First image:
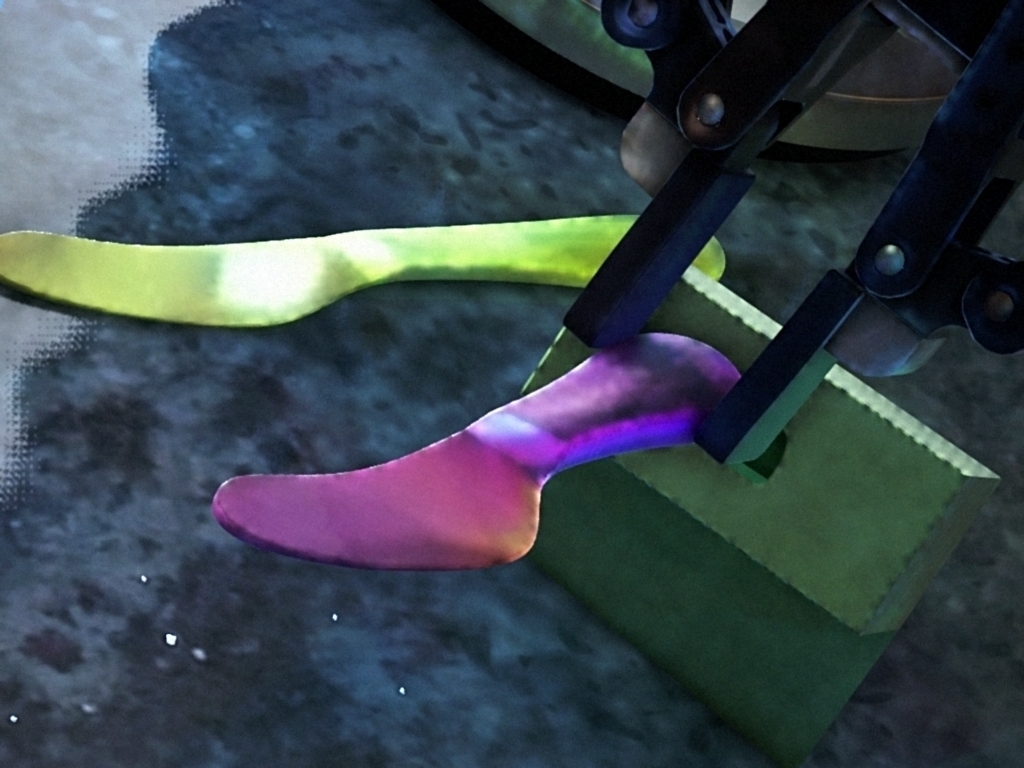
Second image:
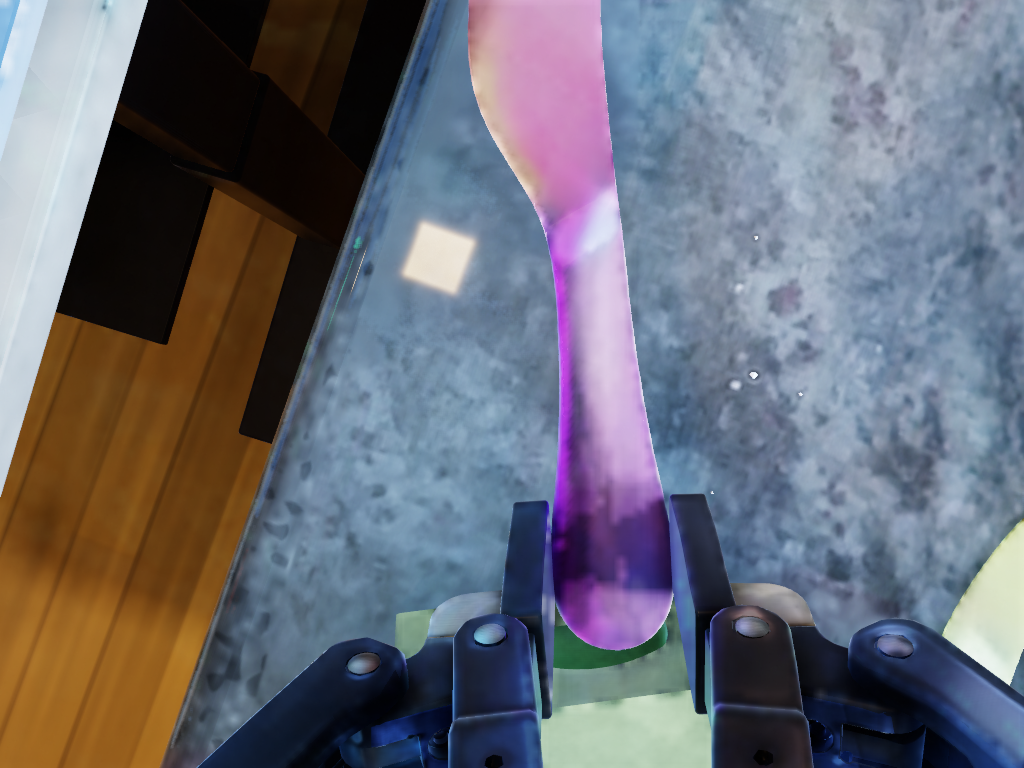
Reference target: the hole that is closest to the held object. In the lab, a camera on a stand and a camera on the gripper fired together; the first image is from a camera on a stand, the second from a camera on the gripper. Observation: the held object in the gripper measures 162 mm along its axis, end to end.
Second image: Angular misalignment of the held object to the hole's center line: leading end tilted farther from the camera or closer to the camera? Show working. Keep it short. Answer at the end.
If it were straight, the held object would be seen about 45° from end-on
It's seen about 59° from end-on
Its back end leans 59 - 45 = 14° farther from the camera, so its leading end points closer to the camera
Answer: Closer
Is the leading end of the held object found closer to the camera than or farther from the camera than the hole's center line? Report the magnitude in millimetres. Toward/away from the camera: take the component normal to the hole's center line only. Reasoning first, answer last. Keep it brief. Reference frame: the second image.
The second image: leading end at [620, 642], hole at [598, 643]
The first image: leading end at [706, 368], hole at [713, 409]
Let g be the gap along the axis, d the offset away from the second image's camera, and s the offset to the right in the second image
s ≈ 4.6 mm
In the second image it looks -0.2 mm out along the axis: 0.71 g + 0.7 d - 0.01 s = -0.2
In the first image it looks -6.8 mm across the axis (down is positive): 0.85 d - 0.52 s = -6.8
Solving: g = 4.9 mm, d = -5.2 mm
Answer: Closer, 5.2 mm
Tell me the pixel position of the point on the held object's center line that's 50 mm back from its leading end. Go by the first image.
[594, 414]
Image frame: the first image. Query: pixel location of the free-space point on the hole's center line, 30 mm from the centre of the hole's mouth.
[675, 404]
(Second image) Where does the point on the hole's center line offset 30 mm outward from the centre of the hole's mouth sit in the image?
[586, 528]
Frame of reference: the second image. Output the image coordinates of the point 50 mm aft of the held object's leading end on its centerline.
[599, 403]
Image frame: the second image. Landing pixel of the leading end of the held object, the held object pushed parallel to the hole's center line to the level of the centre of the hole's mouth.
[622, 660]
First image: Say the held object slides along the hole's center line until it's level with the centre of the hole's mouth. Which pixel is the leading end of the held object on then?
[712, 369]
